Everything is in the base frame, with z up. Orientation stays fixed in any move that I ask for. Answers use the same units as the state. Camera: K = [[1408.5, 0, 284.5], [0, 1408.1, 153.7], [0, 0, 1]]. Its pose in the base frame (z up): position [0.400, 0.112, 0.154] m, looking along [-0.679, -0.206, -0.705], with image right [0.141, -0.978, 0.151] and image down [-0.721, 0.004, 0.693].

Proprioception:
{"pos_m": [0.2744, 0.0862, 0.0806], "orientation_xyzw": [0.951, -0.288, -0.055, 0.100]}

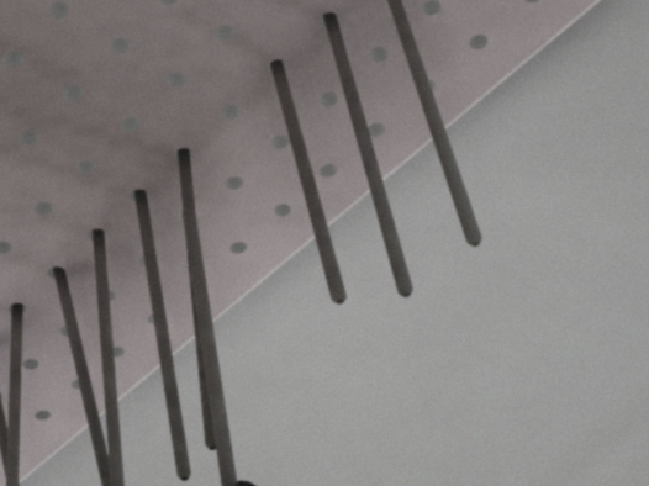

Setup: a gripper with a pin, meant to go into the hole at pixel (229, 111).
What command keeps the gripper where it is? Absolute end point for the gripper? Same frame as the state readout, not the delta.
[0.2744, 0.0862, 0.0806]
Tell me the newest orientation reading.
[0.951, -0.288, -0.055, 0.100]
